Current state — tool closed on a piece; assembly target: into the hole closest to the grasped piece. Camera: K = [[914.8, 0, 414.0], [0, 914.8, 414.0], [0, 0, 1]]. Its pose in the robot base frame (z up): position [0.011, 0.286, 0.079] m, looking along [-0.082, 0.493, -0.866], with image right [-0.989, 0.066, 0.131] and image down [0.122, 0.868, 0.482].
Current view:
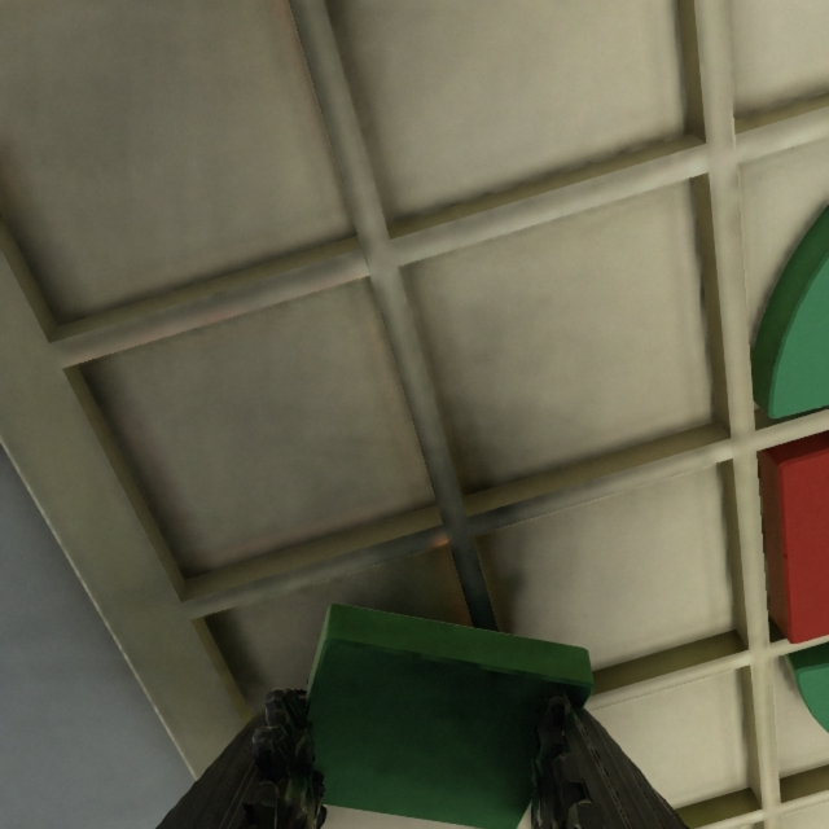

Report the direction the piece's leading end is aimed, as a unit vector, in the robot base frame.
[-0.15, -0.09, -0.98]
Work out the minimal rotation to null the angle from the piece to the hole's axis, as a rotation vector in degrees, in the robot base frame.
[5, -9, 0]
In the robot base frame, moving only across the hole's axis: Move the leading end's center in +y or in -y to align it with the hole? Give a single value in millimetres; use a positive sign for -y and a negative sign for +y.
0.4
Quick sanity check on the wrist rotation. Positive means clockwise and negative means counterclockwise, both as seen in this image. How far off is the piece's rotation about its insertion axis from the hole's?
27.8°
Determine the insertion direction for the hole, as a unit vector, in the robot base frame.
[0.00, 0.00, -1.00]
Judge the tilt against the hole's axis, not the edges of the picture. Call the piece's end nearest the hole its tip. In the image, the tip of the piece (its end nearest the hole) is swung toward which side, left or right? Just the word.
right
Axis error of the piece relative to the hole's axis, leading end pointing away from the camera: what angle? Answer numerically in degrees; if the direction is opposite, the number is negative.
-5.3
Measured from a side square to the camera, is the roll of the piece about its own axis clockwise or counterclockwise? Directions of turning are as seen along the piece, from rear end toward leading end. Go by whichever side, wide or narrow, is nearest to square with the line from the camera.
clockwise
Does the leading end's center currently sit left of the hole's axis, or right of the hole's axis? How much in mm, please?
7.2 mm right
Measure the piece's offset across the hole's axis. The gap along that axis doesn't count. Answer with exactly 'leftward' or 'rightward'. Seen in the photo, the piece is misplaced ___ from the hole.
rightward
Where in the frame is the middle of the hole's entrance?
(356, 674)
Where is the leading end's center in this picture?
(429, 706)
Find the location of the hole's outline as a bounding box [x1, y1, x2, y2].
[187, 541, 504, 789]
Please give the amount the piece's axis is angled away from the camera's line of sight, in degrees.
52.8
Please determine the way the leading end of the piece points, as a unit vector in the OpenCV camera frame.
[0.02, -0.57, 0.82]
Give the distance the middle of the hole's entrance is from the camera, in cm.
10.3 cm
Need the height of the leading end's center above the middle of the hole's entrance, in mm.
5.6
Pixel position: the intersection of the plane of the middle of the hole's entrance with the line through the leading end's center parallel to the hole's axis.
(422, 667)
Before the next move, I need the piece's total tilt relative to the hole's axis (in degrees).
10.3
